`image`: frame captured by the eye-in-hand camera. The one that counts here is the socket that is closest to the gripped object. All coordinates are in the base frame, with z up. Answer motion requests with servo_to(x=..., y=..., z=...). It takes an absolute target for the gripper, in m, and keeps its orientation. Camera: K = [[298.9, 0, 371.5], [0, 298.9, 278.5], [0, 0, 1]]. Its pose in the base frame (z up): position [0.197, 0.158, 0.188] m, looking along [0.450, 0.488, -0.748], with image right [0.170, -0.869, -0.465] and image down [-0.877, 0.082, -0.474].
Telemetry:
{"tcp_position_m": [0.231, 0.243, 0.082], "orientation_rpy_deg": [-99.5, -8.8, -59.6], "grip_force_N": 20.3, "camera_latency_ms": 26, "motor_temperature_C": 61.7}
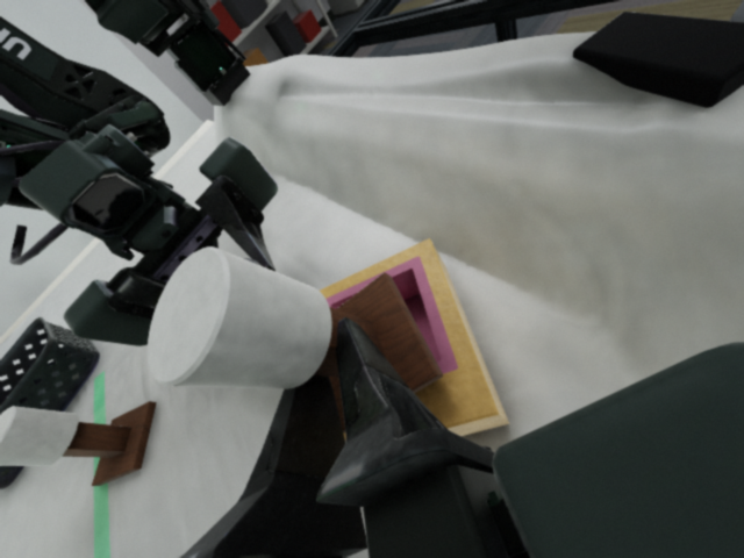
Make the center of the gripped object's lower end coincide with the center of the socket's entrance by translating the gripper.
servo_to(x=0.249, y=0.249, z=0.068)

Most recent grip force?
20.3 N
